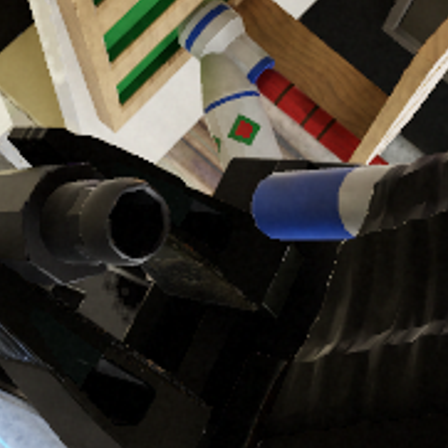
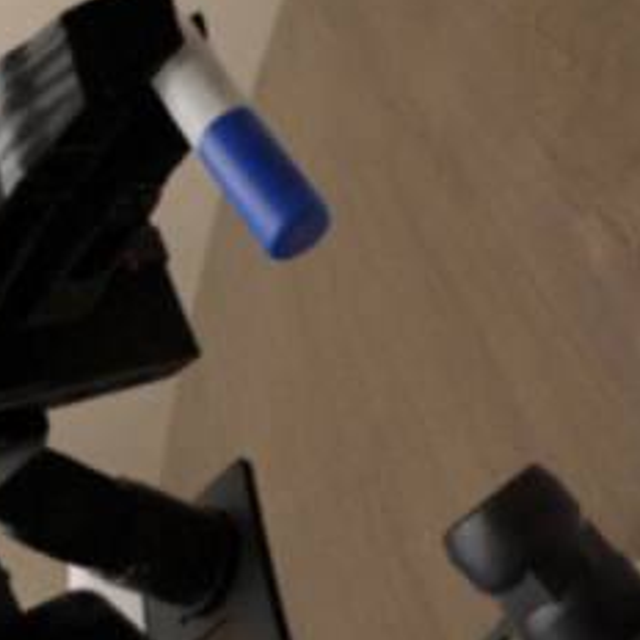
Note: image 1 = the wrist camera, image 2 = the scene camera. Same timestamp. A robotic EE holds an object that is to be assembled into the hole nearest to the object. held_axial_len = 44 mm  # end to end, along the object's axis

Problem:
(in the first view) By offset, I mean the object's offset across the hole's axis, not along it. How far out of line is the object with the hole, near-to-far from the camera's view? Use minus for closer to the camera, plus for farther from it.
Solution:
-2.0 mm
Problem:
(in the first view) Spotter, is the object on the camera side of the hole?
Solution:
Yes
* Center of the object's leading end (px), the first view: (273, 206)
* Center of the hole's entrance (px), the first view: (138, 221)
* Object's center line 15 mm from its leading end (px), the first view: (352, 203)
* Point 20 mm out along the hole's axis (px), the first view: (216, 219)
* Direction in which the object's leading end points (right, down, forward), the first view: [-0.68, 0.14, 0.72]
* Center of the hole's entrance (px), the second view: (488, 499)
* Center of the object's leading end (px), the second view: (302, 238)
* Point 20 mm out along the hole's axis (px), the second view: (366, 347)
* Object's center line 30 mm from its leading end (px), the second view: (181, 66)
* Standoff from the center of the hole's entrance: 34.9 mm
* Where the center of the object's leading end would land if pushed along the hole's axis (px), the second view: (500, 489)
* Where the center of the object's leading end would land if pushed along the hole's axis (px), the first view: (127, 211)
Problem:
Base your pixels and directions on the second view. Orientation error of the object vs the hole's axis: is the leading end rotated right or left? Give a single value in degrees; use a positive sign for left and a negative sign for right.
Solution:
0
